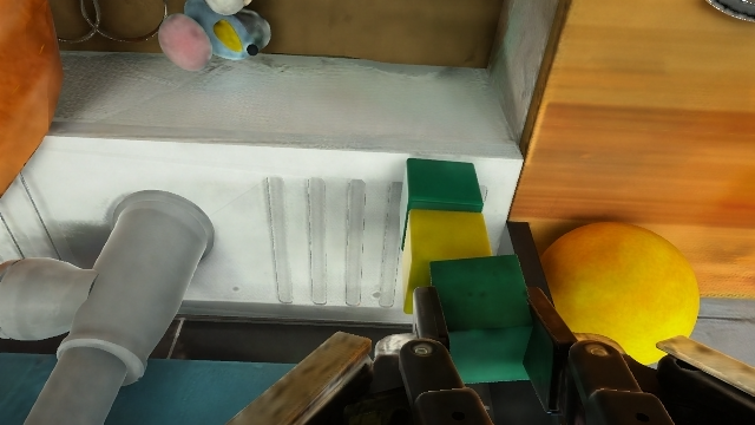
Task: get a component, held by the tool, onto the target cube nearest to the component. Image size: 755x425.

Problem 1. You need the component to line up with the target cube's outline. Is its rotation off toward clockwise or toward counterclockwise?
It's off toward counterclockwise.
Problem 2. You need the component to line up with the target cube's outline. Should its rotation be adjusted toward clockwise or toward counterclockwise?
It should be adjusted toward clockwise.
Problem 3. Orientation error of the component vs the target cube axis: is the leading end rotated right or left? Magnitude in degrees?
0 degrees
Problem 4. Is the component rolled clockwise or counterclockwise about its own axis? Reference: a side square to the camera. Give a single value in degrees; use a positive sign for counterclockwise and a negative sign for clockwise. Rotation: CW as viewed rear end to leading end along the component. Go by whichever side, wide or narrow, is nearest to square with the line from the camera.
-6
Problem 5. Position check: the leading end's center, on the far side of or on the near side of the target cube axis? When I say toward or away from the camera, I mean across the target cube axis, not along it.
near side
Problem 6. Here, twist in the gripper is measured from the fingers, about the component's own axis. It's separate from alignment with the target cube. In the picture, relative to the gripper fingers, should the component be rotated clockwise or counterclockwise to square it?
It should be rotated clockwise.
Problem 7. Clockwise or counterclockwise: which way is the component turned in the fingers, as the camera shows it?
counterclockwise
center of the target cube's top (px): [447, 292]
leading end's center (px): [473, 285]
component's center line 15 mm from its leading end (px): [479, 320]
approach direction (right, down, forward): [0.01, -0.65, 0.76]
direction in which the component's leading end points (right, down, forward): [0.01, -0.65, 0.76]
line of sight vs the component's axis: 49 degrees
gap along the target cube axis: 1.7 mm
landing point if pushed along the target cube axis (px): [472, 282]
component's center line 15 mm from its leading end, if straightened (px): [479, 320]
